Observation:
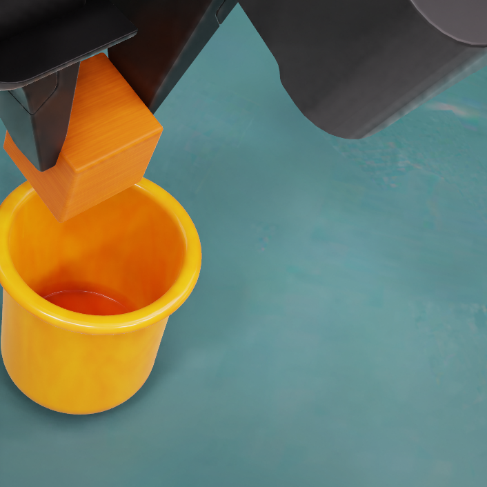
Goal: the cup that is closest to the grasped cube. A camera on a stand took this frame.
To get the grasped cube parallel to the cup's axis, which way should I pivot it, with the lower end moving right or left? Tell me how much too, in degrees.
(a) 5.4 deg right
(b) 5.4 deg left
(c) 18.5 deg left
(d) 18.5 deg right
a

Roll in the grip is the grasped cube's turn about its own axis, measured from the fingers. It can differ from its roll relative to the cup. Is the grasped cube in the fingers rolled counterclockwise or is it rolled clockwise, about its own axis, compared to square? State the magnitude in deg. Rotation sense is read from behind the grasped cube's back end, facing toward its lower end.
clockwise, 1.4 deg

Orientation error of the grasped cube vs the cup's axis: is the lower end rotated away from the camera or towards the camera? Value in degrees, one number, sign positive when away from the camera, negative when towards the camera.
10.1

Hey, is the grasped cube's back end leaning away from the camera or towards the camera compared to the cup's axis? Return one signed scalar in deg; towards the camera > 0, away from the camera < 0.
10.1

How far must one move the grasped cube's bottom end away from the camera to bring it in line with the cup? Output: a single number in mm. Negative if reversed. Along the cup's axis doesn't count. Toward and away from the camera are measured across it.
7.2

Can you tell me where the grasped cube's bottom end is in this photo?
(72, 164)

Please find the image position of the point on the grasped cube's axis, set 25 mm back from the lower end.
(90, 109)

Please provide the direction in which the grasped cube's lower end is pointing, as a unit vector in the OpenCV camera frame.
[-0.31, 0.47, 0.83]

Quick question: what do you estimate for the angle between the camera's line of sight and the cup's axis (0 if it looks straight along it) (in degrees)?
38.8 deg

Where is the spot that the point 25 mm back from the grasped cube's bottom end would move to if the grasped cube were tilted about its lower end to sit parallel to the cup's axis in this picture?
(83, 93)
